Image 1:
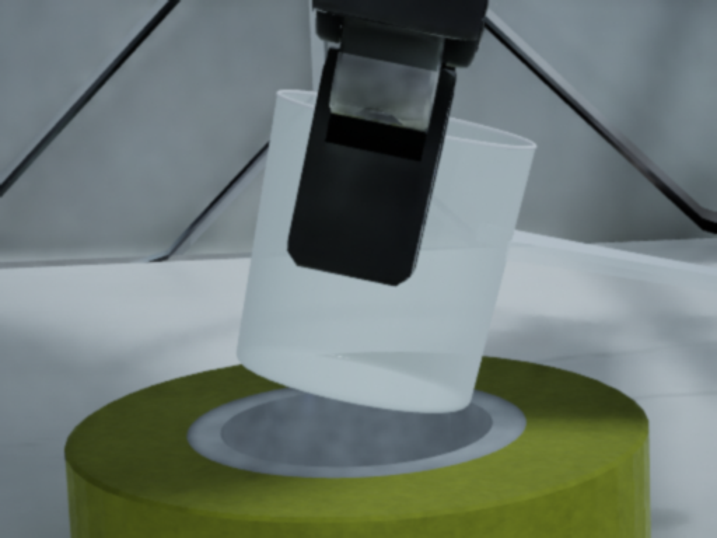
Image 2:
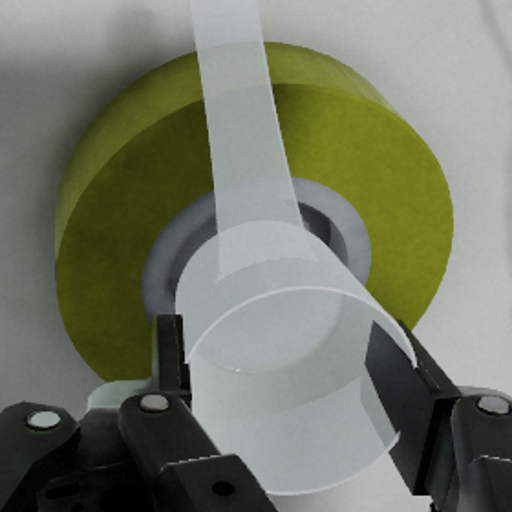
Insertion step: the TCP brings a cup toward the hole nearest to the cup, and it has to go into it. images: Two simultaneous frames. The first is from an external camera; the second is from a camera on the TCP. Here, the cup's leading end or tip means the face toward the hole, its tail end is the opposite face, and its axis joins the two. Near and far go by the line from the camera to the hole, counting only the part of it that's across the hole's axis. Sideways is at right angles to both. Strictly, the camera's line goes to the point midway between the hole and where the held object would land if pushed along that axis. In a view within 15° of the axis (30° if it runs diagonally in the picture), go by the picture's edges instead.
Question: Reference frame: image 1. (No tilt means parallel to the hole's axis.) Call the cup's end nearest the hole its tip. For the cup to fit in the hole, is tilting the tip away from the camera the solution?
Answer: Yes

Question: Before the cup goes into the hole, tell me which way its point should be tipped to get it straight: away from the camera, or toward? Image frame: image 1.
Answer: Away

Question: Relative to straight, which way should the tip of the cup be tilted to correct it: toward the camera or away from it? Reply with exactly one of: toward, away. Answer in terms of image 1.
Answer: away

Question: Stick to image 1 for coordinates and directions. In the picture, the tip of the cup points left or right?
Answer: left

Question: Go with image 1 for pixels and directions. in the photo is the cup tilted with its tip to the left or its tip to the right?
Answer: left

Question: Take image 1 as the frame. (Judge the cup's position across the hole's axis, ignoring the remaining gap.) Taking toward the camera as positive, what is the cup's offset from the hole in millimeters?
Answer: -1.1 mm

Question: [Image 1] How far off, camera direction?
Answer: 1.1 mm too far from the camera.
